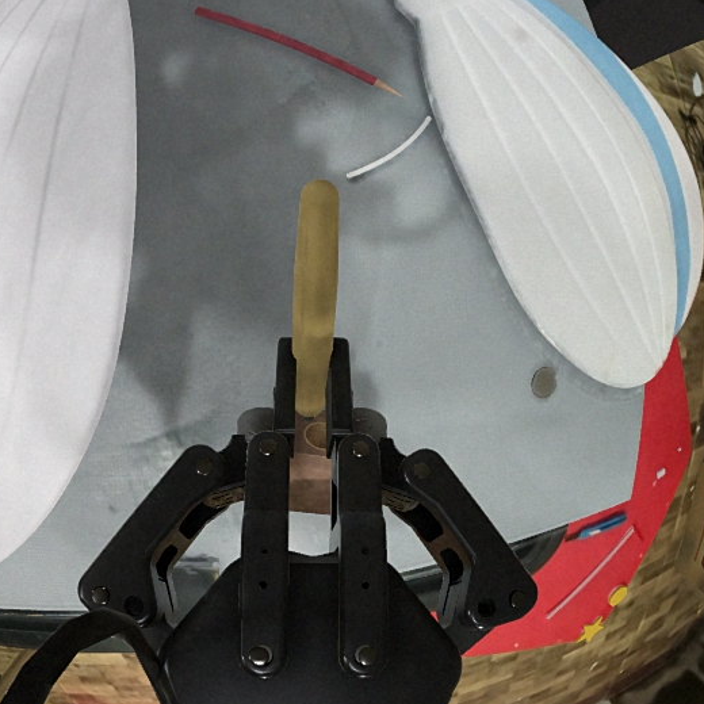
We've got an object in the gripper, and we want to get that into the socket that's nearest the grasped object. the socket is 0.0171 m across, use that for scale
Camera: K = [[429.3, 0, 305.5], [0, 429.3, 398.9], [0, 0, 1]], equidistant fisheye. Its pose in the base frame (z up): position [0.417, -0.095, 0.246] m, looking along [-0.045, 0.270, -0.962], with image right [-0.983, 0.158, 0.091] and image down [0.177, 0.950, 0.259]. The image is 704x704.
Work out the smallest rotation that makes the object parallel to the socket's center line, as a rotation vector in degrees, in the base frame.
[22, -11, -7]
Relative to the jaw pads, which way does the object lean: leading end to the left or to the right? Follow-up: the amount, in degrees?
2° right
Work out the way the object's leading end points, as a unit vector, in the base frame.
[0.05, 0.64, -0.77]
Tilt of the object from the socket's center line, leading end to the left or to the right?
right
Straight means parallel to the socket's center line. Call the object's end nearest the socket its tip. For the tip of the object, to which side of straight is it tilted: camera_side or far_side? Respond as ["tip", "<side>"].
["tip", "far_side"]
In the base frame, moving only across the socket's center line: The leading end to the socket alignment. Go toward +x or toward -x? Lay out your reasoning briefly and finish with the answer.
Move to the right ≈ 8.7 mm, along [-0.91, 0.38, 0.19]
Move away from the viewer ≈ 1.6 mm, along [-0.33, -0.36, -0.87]
x: 8.7 × -0.91 + 1.6 × -0.33 = -8.4 mm
=> -x
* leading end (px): (308, 419)
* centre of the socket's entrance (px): (322, 435)
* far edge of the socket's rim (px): (325, 424)
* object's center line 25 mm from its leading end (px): (309, 397)
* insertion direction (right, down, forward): [-0.16, 0.74, 0.66]
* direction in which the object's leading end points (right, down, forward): [-0.01, 0.42, 0.91]
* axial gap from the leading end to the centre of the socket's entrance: 9.6 mm
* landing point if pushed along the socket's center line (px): (305, 433)
